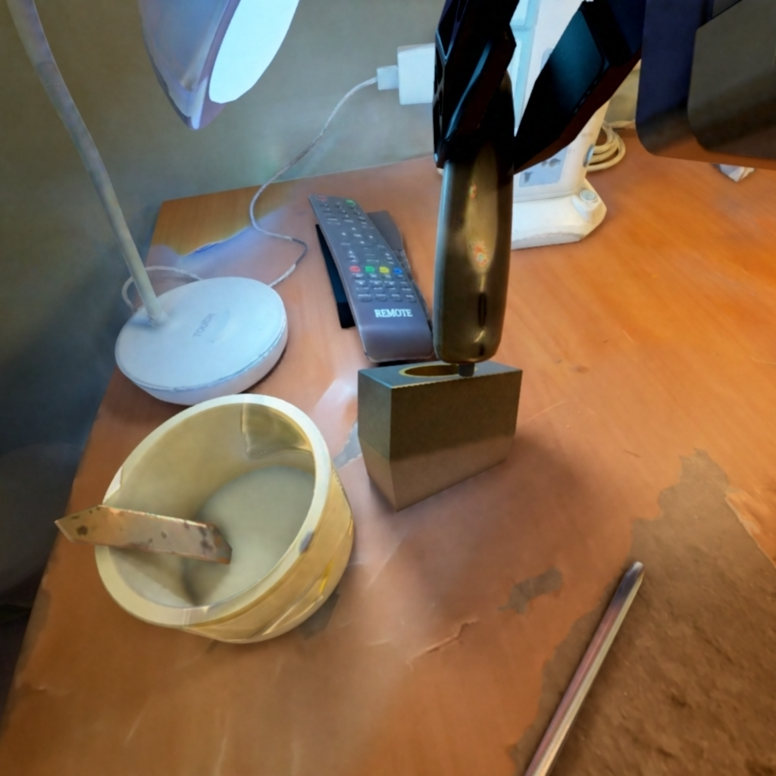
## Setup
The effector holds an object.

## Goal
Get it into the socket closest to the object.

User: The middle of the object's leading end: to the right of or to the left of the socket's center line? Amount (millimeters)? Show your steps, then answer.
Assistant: Leading end at (465, 375), socket at (439, 370)
Gap along the axis ≈ 1.8 mm
Pushed straight in, it lands at (465, 378)
Its miss has a component of 26.8 px right
Scale that way ≈ 2.1 px/mm
Offset = 26.8 / 2.1 = 12.8 mm
Answer: 12.8 mm right

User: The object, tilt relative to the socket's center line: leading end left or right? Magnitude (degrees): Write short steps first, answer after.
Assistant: Leading end at (465, 375)
50 mm back along its center line: (473, 262)
If it were straight, that would be at (474, 262)
The difference has a component of 1.5 px left
At about 2.39 px/mm, that's 1.5 / 2.39 = 0.6 mm
Its back end leans asin(0.6 / 50) = 1° that way, so its leading end points right
Answer: 1° right

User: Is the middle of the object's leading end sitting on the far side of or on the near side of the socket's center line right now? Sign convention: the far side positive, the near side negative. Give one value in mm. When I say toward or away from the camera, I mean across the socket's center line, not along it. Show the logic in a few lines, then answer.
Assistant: Leading end at (465, 375), socket at (439, 370)
Gap along the axis ≈ 1.8 mm
Pushed straight in, it lands at (465, 378)
Its miss has a component of 7.0 px to the near side
Scale that way ≈ 0.5 px/mm
Offset = 7.0 / 0.5 = 14.0 mm
Answer: -14.0
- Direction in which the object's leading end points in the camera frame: [-0.01, 0.95, 0.31]
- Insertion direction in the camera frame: [-0.02, 0.96, 0.28]
